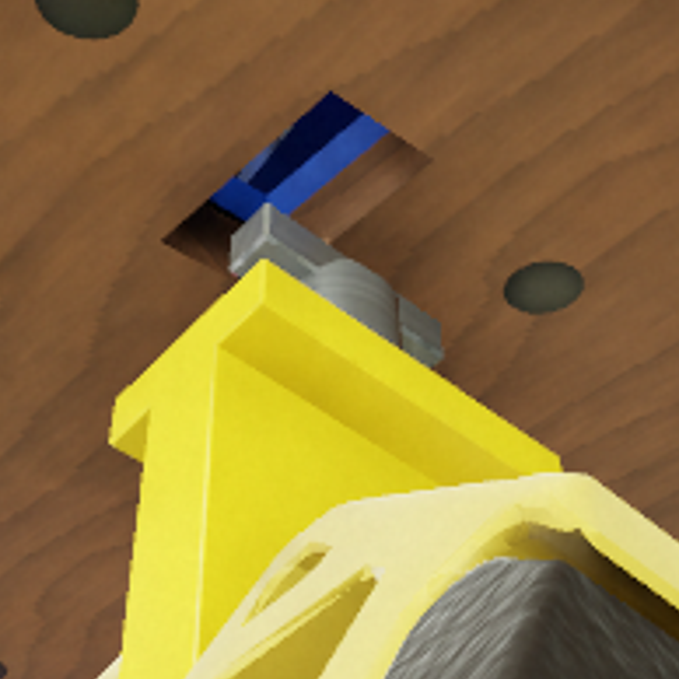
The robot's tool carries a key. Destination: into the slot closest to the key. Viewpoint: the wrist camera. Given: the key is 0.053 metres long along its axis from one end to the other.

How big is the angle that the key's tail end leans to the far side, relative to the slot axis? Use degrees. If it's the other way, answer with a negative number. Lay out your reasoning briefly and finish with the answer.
If it were straight, the key would be seen about 49° from end-on
It's seen about 37° from end-on
Its tail end leans 49 - 37 = 12° to the near side, so its leading end points to the far side
Answer: -12
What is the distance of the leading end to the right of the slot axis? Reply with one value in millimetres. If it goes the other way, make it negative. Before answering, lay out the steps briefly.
Leading end at [338, 280], slot at [293, 201]
Gap along the axis ≈ 3.8 mm
Pushed straight in, it lands at [336, 240]
Its miss has a component of 42.1 px right
Scale that way ≈ 14.45 px/mm
Offset = 42.1 / 14.45 = 2.9 mm
Answer: 2.9
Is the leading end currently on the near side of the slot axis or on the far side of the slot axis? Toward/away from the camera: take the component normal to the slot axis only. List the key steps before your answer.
Leading end at [338, 280], slot at [293, 201]
Gap along the axis ≈ 3.8 mm
Pushed straight in, it lands at [336, 240]
Its miss has a component of 40.4 px to the far side
Scale that way ≈ 10.02 px/mm
Offset = 40.4 / 10.02 = 4.0 mm
Answer: Far side
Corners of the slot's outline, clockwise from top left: [162, 241], [331, 92], [431, 158], [260, 294]
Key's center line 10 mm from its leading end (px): [341, 376]
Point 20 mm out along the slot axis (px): [297, 442]
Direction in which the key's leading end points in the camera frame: [-0.04, -0.66, 0.75]
